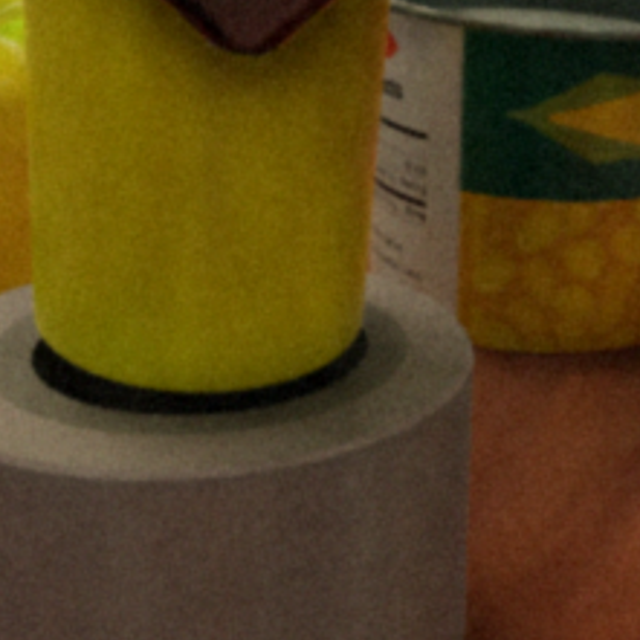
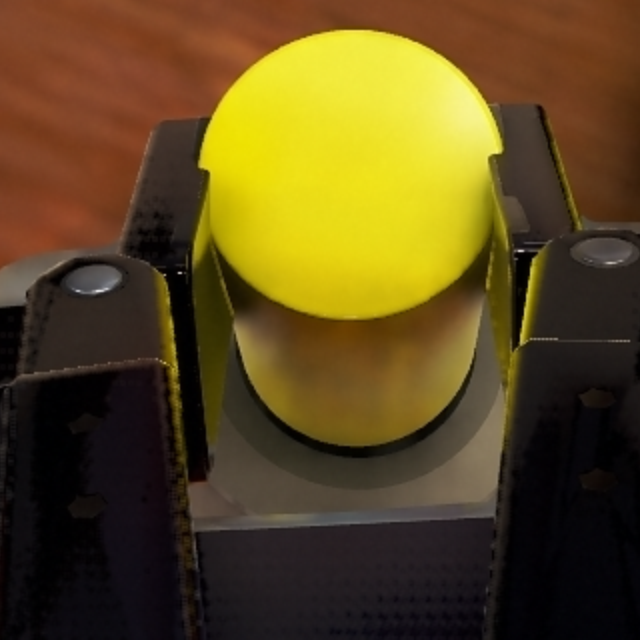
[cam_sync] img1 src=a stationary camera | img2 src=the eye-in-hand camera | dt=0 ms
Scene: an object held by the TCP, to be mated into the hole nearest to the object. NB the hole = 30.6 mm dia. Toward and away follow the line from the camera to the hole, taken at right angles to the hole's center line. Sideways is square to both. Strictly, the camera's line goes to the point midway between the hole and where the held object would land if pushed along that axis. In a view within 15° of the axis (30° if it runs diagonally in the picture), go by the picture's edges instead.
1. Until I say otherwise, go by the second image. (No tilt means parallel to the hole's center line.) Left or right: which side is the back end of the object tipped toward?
Left
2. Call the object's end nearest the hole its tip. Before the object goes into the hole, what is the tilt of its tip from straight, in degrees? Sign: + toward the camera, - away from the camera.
-6°
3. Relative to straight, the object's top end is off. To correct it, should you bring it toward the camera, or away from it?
away
